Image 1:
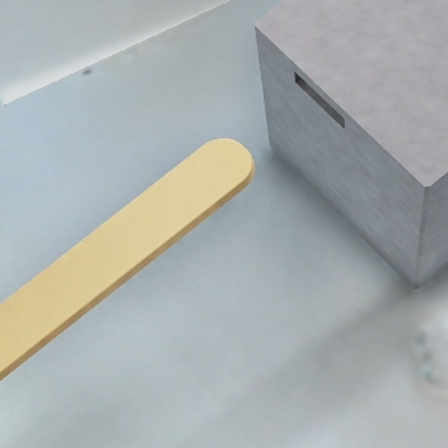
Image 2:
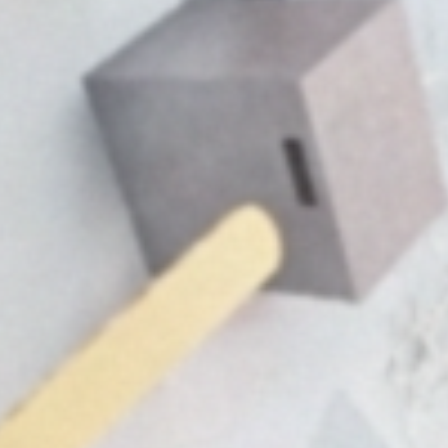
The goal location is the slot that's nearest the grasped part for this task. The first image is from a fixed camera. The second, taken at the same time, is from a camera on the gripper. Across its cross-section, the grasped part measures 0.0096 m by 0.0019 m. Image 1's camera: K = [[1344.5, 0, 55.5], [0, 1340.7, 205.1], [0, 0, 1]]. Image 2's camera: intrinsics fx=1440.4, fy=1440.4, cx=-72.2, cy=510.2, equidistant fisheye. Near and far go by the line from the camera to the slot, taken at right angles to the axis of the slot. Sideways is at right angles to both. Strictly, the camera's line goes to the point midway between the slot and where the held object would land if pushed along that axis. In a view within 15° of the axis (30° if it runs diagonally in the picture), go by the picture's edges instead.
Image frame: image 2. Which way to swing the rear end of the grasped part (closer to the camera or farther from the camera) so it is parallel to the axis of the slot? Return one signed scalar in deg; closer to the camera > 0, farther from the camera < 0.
1
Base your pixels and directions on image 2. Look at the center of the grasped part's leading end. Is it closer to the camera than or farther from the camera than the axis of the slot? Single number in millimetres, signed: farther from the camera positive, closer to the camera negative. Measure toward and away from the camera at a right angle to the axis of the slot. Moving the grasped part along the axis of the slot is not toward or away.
-2.4
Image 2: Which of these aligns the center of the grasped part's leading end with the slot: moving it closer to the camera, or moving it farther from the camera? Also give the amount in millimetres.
2.4 mm farther
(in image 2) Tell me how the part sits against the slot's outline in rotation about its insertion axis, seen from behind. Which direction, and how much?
Counterclockwise, 14 degrees
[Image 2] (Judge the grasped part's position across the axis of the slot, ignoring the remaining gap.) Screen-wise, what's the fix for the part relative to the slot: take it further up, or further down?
Take it further up on the screen.
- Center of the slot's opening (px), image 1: (319, 100)
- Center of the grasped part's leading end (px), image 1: (245, 149)
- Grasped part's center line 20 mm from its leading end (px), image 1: (137, 233)
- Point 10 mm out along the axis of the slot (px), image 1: (267, 140)
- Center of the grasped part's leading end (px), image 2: (268, 227)
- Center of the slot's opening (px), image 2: (299, 172)
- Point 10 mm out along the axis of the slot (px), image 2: (263, 207)
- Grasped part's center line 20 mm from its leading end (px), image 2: (183, 306)
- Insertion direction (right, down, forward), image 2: [0.66, -0.62, 0.43]
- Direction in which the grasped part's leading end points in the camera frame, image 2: [0.67, -0.61, 0.42]
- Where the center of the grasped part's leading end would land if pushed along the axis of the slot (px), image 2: (320, 176)
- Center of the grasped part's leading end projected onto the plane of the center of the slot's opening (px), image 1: (320, 90)
